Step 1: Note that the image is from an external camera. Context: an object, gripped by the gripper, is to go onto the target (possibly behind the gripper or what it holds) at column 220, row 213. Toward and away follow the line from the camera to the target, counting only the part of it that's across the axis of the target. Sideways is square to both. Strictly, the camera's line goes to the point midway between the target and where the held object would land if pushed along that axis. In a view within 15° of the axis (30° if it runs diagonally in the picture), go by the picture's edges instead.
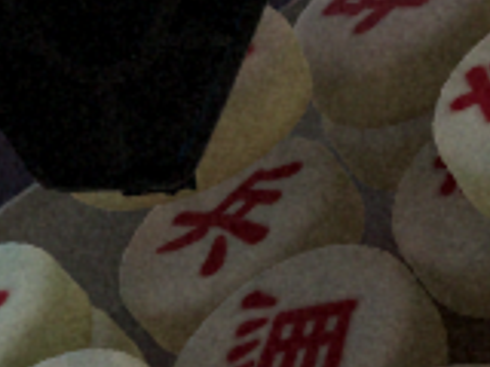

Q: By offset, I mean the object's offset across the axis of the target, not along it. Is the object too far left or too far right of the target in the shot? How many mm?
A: Right, 3.0 mm
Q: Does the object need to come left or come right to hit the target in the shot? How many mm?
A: Left, 3.0 mm
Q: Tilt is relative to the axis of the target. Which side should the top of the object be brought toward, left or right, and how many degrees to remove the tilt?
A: Left, 9°
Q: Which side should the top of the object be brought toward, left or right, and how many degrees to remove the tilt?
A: Left, 9°
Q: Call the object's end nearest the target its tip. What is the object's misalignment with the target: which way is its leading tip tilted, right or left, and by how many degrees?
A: Left, 9 degrees
